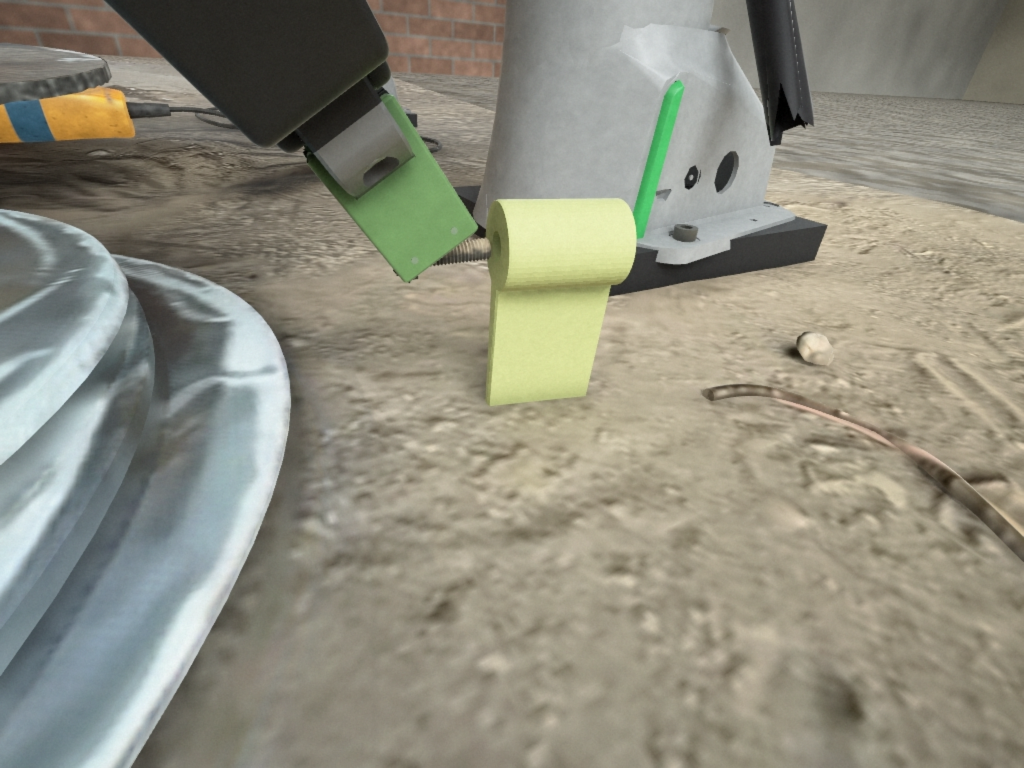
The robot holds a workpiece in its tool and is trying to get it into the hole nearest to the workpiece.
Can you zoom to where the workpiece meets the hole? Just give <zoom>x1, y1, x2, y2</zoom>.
<zoom>430, 200, 530, 300</zoom>
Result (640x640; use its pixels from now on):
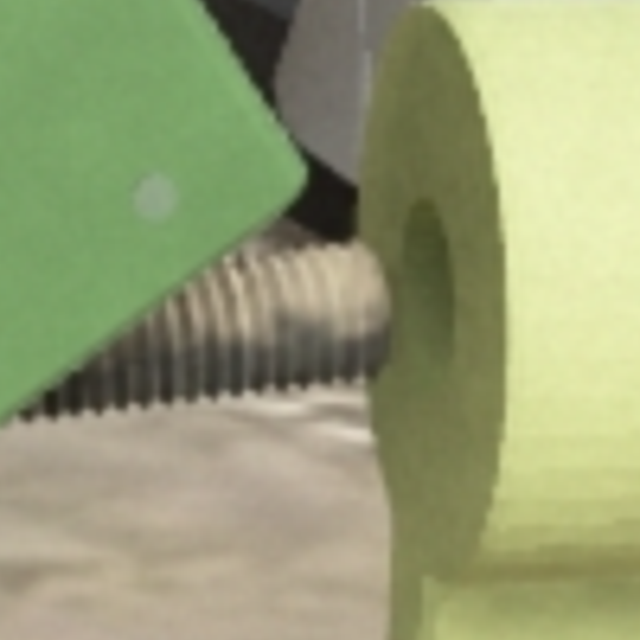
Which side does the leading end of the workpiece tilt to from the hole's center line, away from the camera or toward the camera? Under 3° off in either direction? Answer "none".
none
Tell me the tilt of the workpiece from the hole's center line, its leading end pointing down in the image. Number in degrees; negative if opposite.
-5
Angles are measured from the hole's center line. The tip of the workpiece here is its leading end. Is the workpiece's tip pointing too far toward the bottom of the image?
No
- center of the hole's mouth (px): (426, 299)
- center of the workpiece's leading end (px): (376, 309)
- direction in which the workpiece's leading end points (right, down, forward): [0.95, -0.18, 0.24]
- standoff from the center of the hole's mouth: 0.002 m
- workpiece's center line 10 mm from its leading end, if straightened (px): (146, 317)
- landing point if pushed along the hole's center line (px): (425, 307)
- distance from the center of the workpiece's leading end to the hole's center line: 0.000 m
